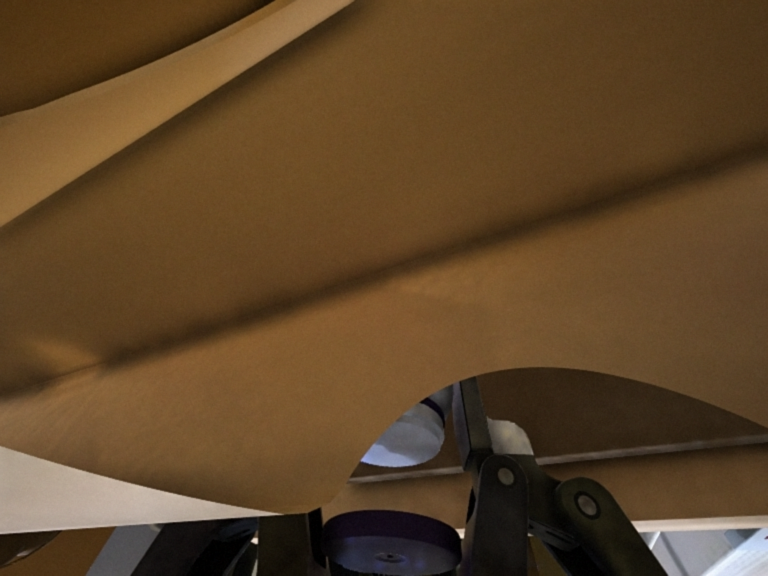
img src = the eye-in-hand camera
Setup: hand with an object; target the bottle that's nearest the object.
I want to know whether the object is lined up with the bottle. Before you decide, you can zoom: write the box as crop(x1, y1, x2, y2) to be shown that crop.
crop(300, 376, 500, 576)
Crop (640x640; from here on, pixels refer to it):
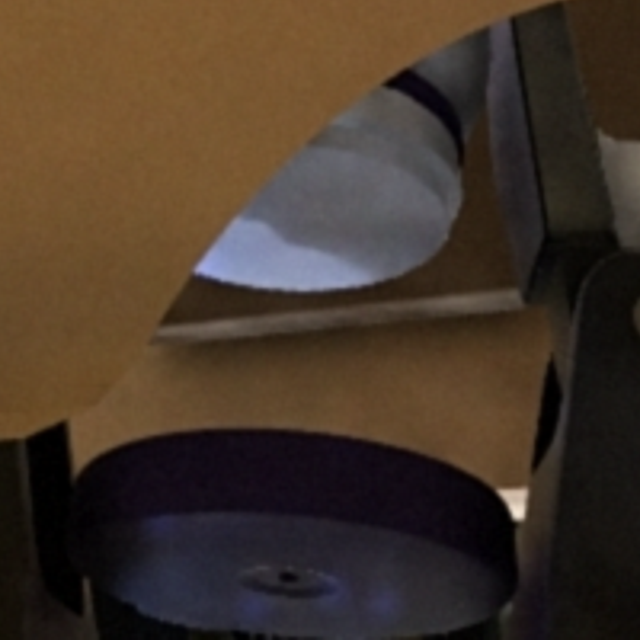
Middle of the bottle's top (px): [287, 226]
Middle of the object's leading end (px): [286, 510]
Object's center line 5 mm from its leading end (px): [284, 586]
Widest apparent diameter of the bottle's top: 323 px
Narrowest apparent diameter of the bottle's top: 148 px
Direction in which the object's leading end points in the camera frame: [0.06, -0.56, 0.82]
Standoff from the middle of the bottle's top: 22.8 mm
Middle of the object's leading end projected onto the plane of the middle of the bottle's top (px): [294, 239]
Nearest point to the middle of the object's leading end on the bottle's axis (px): [277, 500]
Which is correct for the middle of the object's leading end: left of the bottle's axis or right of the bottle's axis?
Right
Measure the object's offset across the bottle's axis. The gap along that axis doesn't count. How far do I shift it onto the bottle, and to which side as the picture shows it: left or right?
0.9 mm to the left
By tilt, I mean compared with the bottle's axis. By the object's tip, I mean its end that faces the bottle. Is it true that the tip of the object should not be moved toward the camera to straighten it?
No
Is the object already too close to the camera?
No
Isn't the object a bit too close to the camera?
No
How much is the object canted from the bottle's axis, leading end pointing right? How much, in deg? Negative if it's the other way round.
0
